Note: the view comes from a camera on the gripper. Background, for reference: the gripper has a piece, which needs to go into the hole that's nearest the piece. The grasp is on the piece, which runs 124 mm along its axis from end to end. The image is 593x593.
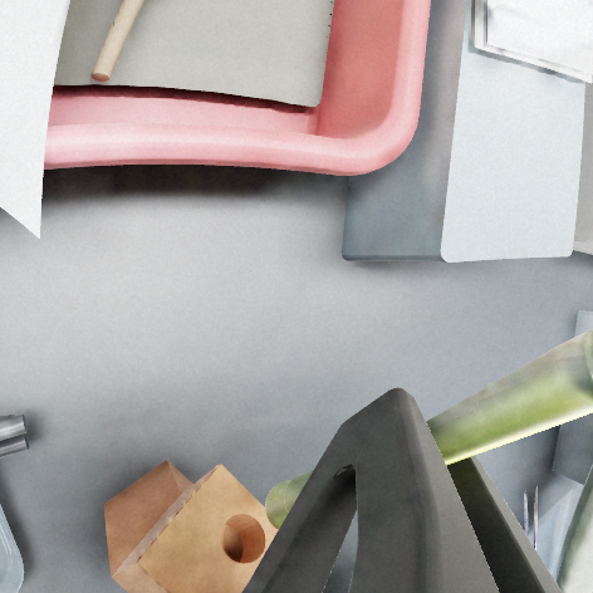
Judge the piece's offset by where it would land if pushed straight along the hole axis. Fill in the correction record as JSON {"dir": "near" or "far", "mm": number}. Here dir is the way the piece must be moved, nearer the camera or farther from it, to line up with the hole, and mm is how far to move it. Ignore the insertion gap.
{"dir": "near", "mm": 4.0}
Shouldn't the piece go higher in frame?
No
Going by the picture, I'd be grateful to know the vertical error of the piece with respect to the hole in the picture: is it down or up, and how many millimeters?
Up, 2.3 mm
